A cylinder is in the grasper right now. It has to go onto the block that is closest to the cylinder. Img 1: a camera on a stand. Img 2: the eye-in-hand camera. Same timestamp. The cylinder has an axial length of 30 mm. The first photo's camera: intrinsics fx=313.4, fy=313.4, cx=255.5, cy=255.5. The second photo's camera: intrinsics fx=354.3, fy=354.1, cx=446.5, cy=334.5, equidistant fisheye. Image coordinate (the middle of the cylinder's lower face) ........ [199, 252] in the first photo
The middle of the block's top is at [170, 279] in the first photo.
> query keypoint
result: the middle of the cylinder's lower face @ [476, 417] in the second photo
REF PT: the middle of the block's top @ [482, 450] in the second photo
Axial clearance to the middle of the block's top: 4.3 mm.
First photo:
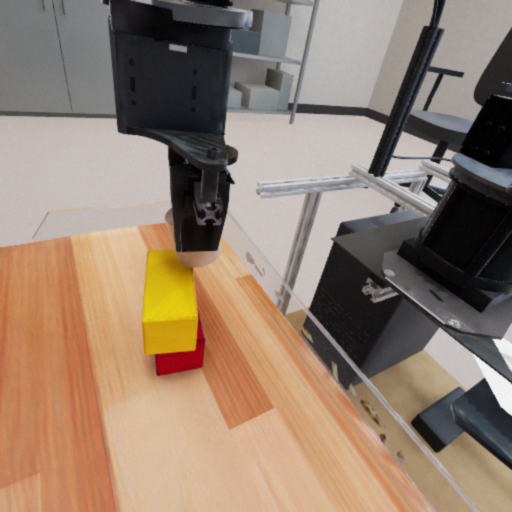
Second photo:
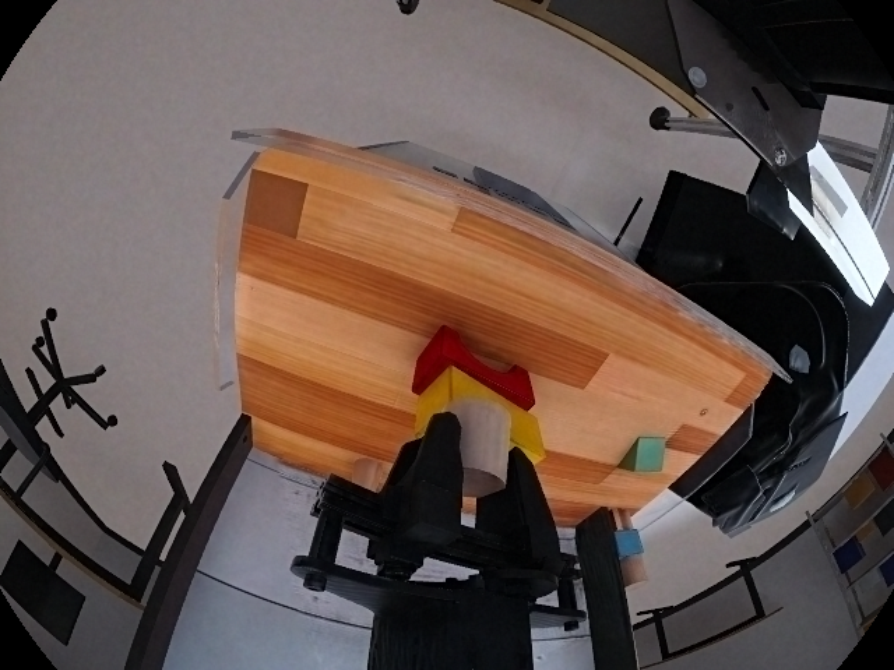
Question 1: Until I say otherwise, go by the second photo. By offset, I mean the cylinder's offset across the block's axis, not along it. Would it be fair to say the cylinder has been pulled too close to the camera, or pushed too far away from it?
pulled
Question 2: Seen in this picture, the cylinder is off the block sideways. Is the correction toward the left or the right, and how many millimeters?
Toward the right, 2.2 mm
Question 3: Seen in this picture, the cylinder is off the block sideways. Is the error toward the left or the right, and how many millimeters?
Toward the left, 2.2 mm
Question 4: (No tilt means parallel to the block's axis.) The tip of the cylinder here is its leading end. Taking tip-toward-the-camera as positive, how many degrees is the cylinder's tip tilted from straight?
10 degrees
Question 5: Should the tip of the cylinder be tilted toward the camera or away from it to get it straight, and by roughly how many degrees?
Away from the camera, 10°
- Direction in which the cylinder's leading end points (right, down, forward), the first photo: [0.07, 0.77, 0.64]
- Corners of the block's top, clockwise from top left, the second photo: [412, 438], [450, 404], [547, 458], [507, 484]
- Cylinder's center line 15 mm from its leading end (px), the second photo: [471, 448]
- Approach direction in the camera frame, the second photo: [0.03, -0.53, 0.85]
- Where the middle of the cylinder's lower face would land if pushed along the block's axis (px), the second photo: [475, 410]
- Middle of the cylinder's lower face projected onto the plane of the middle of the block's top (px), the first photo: [199, 258]
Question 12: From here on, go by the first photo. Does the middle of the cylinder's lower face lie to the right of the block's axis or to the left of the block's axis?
Right
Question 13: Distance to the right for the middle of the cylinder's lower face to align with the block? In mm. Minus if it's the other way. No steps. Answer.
-17.1
